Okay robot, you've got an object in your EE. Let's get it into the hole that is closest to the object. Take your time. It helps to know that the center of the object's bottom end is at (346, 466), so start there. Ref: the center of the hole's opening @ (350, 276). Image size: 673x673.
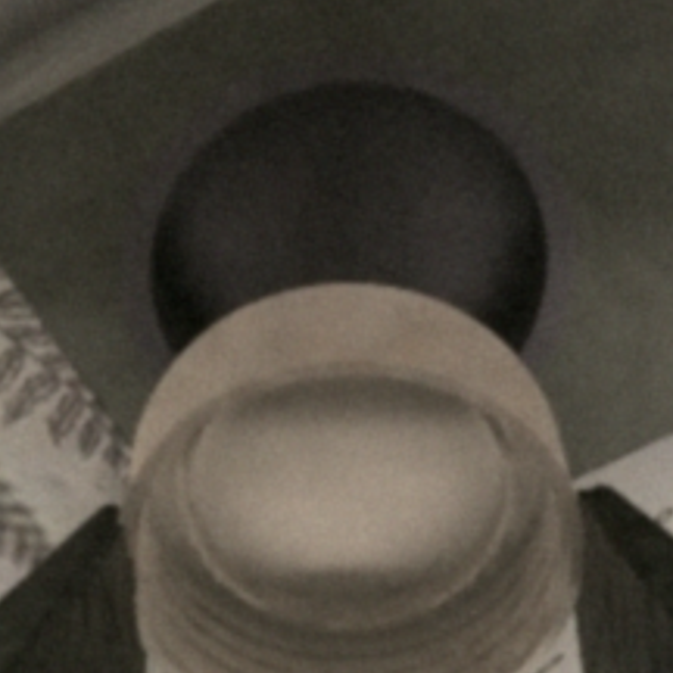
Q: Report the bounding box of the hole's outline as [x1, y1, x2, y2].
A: [150, 81, 546, 447]

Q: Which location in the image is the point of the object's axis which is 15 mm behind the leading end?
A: (350, 558)

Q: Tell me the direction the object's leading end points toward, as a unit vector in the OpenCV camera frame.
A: [-0.02, -0.52, 0.86]

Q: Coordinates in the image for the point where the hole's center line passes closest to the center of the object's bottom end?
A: (368, 371)

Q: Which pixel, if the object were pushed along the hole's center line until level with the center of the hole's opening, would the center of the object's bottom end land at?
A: (331, 364)

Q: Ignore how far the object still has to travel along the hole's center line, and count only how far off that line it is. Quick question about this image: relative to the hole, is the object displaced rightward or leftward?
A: It's displaced leftward.

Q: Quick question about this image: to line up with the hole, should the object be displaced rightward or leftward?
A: It should be displaced rightward.

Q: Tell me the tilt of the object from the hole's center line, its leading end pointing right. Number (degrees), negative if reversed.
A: 3

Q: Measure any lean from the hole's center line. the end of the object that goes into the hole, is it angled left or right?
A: right

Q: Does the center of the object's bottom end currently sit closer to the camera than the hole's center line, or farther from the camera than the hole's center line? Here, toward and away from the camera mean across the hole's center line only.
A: farther

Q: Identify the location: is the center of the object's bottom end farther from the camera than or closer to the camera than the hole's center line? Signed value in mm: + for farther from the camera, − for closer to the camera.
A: 9.7
